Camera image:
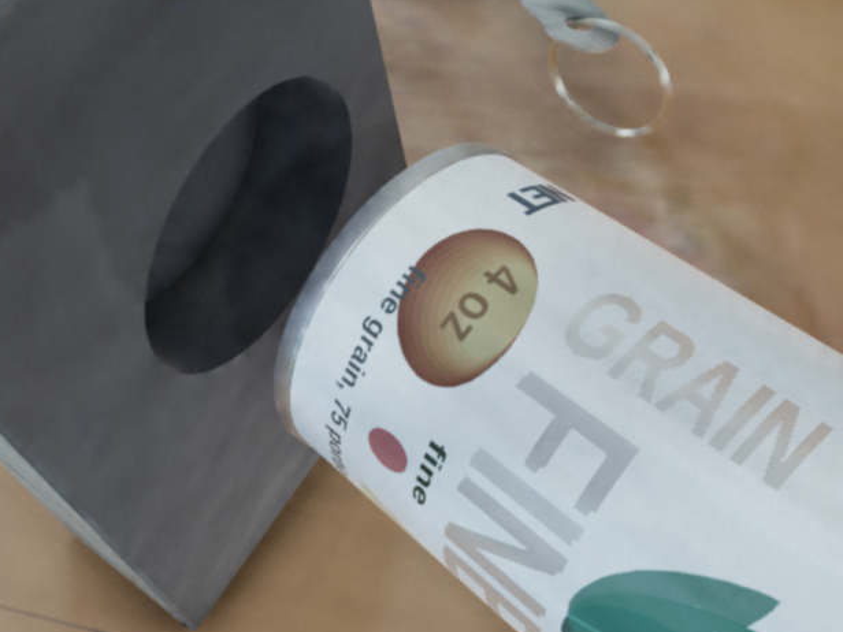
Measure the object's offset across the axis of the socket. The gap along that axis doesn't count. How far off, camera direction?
1.1 mm too close to the camera.

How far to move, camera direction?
1.1 mm away from the camera.

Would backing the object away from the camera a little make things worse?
No

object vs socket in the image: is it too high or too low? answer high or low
high

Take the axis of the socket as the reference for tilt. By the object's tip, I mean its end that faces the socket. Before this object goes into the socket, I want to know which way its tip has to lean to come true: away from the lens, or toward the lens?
Toward the lens

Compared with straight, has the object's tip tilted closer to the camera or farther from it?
Farther from the camera.

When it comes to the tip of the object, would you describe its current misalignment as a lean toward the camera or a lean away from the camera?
Away

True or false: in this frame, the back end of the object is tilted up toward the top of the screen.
False

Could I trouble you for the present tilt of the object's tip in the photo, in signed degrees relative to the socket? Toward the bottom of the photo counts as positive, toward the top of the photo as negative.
-7.3°

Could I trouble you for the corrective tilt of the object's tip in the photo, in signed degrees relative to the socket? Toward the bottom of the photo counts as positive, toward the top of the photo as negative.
+7.3°
